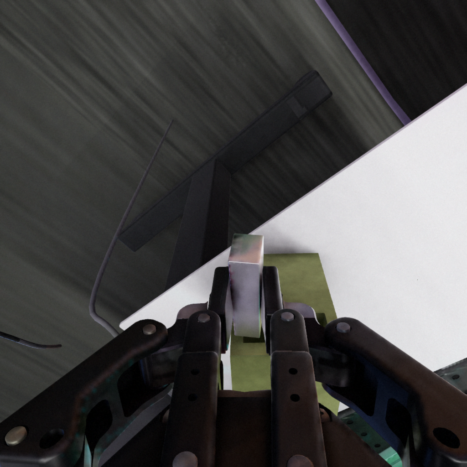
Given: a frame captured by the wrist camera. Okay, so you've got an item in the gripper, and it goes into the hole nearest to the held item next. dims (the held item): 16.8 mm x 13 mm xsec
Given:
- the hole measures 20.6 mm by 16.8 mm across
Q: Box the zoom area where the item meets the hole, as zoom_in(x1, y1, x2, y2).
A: zoom_in(170, 210, 340, 380)
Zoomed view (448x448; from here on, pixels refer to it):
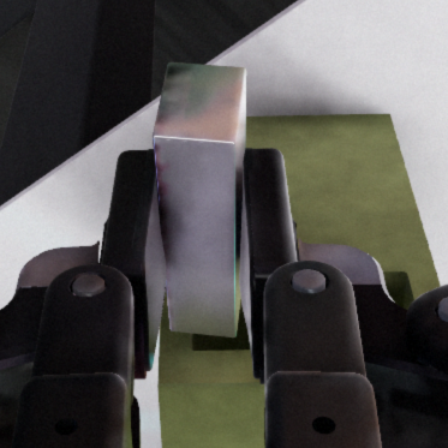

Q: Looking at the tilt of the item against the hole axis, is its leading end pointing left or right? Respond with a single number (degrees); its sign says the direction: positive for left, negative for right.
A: 0

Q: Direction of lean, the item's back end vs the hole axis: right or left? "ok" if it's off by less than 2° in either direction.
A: ok

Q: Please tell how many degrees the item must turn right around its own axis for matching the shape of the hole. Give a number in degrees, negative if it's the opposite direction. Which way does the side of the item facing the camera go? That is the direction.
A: 8

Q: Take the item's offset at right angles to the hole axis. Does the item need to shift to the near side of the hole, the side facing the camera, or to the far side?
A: far

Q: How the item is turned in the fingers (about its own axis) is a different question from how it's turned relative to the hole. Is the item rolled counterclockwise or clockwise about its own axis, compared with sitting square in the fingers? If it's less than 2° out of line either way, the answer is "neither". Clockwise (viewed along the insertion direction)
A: clockwise

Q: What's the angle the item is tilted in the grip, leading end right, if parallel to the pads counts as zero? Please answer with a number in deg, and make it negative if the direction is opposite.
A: 0

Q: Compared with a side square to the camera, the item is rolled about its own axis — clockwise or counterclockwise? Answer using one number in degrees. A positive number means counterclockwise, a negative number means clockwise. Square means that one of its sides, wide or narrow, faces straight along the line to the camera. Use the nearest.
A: -9

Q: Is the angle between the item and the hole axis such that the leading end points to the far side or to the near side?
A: far side

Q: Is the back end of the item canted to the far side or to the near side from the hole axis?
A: near side

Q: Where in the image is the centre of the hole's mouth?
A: [231, 310]

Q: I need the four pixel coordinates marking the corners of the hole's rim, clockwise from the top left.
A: [189, 274], [269, 273], [277, 349], [190, 350]

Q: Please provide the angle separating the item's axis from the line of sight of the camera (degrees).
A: 31°

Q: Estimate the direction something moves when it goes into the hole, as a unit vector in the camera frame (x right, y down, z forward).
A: [0.04, 0.84, 0.54]

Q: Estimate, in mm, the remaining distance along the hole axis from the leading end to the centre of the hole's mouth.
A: 5.2 mm

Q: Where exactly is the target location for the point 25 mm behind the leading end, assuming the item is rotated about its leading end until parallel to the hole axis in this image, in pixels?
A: [205, 201]

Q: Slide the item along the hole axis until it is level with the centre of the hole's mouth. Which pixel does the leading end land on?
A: [208, 317]
